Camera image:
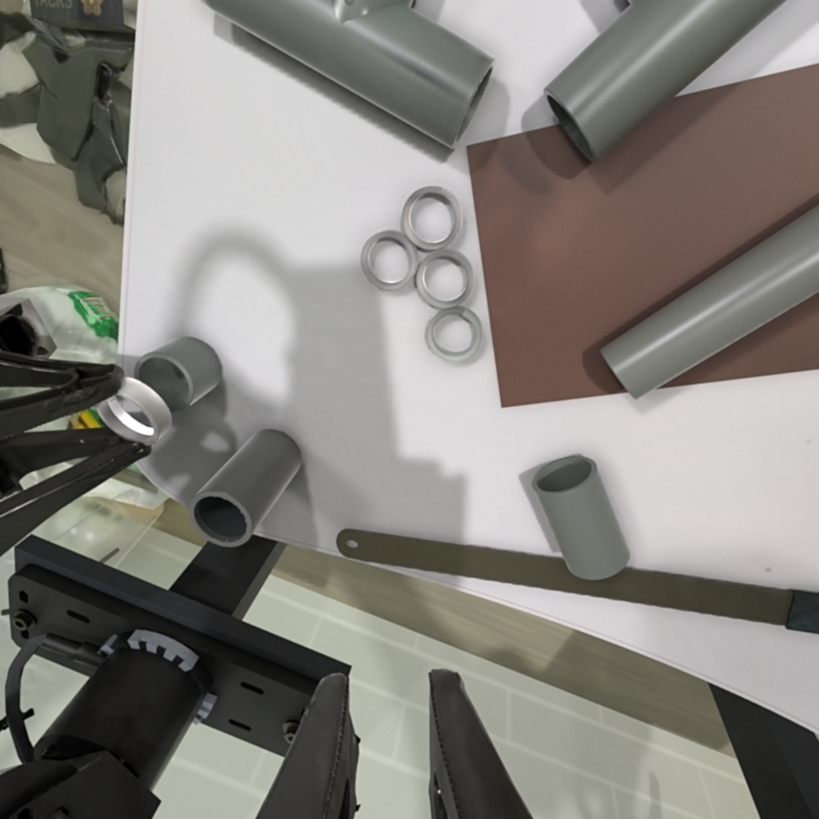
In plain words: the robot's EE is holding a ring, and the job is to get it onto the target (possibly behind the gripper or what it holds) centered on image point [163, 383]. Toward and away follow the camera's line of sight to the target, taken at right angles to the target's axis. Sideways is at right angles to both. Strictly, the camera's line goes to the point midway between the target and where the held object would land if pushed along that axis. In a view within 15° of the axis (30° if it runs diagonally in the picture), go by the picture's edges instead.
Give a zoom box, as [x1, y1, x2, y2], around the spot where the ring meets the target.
[80, 280, 270, 470]
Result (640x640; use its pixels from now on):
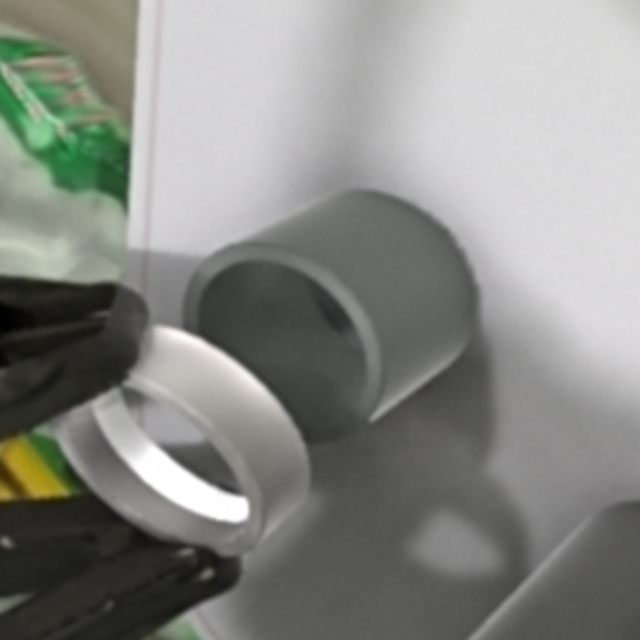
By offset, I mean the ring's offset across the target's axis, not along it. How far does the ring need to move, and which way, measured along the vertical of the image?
2.5 mm toward the top
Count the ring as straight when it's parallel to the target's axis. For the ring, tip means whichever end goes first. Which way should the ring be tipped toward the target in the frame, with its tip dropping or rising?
dropping
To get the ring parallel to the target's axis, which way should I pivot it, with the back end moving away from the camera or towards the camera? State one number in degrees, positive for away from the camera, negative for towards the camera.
-14
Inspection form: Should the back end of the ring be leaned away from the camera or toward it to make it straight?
The back end should be leaned 14° toward the camera.
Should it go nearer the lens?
No
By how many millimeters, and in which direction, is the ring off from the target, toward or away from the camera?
1.1 mm toward the camera
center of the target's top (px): [281, 347]
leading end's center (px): [206, 421]
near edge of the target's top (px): [356, 299]
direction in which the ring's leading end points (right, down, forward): [0.31, -0.61, 0.73]
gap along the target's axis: 17.4 mm
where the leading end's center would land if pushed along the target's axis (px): [300, 360]
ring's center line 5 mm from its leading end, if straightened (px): [176, 440]
